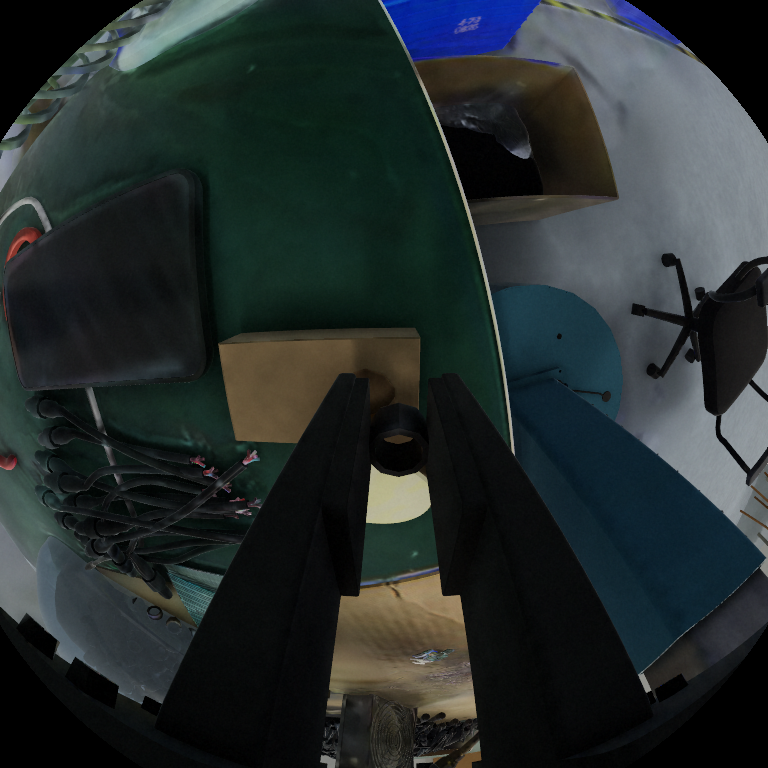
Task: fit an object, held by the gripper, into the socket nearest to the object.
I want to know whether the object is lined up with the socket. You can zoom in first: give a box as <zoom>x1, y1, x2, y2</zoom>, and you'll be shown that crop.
<zoom>320, 280, 520, 480</zoom>
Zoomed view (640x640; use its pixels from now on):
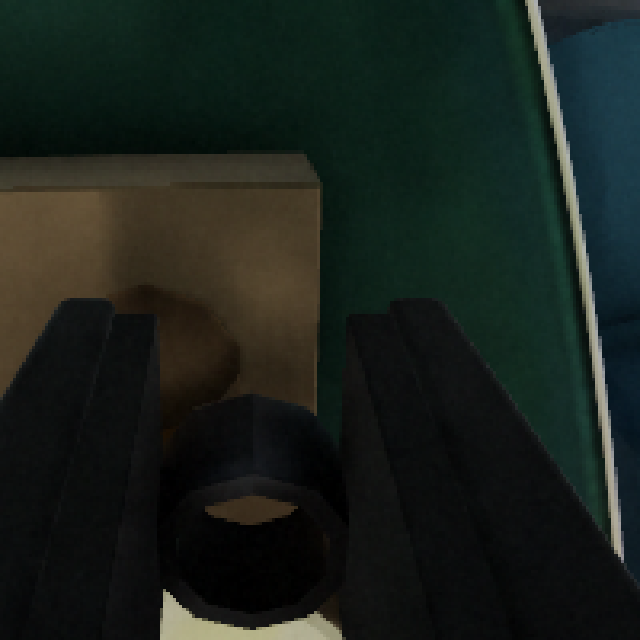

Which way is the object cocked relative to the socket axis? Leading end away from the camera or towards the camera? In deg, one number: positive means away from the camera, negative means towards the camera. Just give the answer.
-8

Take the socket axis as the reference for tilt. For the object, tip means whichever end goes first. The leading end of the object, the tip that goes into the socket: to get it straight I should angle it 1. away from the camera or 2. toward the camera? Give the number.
1

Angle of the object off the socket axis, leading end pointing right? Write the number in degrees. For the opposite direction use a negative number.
0

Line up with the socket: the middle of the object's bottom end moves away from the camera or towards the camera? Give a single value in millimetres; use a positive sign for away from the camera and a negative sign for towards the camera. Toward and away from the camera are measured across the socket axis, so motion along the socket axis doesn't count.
-3

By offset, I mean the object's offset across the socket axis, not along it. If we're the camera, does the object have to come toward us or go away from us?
toward us

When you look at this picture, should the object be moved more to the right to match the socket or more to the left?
left

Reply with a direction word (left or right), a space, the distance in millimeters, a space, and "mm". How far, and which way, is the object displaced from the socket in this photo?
right 9 mm

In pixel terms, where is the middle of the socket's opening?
(148, 375)

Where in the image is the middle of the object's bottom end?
(250, 470)

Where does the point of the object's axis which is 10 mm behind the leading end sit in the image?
(252, 550)

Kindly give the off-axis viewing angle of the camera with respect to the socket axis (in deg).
22°

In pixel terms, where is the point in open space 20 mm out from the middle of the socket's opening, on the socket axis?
(130, 479)

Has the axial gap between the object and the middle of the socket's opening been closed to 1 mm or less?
no

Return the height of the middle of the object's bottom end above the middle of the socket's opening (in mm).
12 mm

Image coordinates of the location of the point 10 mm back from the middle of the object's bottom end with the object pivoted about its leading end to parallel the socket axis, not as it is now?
(254, 534)

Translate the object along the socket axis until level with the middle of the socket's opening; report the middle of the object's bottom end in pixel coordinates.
(246, 410)

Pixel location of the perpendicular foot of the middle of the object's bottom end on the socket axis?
(138, 432)
